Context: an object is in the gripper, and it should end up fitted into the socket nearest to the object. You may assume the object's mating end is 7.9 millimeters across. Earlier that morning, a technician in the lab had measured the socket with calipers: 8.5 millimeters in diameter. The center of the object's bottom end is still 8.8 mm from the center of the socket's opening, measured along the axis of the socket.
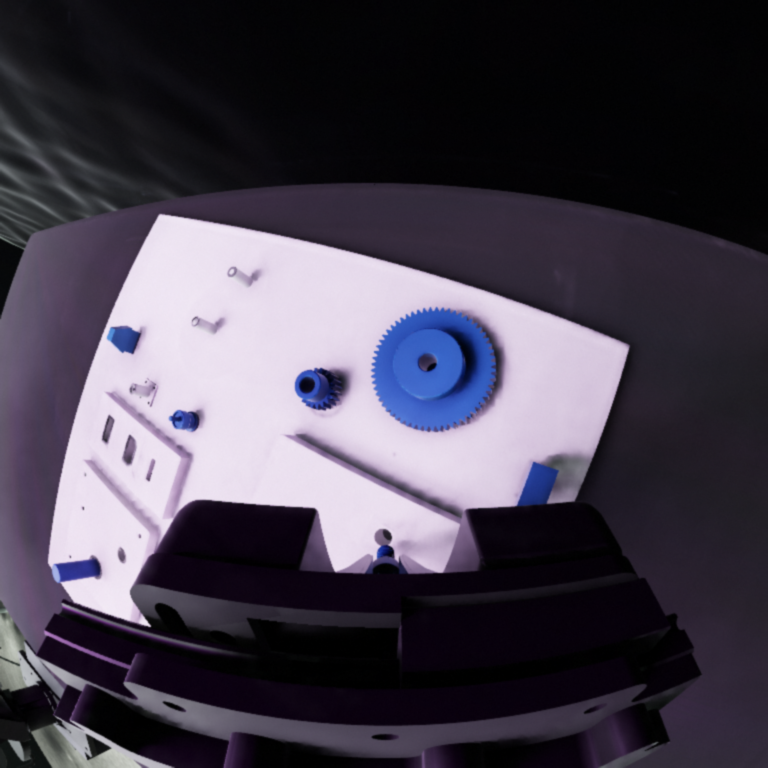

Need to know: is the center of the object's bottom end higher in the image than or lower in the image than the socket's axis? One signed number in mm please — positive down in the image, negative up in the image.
5.3
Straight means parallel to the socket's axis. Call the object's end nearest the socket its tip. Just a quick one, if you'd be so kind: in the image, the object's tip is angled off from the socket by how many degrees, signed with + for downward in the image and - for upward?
-7°
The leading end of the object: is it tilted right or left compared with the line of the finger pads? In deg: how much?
0°
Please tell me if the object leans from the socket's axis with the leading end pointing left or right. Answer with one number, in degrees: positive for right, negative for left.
-17
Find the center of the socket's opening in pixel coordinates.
[383, 537]
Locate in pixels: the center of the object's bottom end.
[385, 552]
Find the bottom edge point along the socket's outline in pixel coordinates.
[383, 546]
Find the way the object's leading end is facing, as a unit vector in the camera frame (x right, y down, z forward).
[0.00, 0.06, 1.00]
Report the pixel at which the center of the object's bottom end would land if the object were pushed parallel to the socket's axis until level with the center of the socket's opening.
[391, 548]
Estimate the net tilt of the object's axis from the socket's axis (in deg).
18
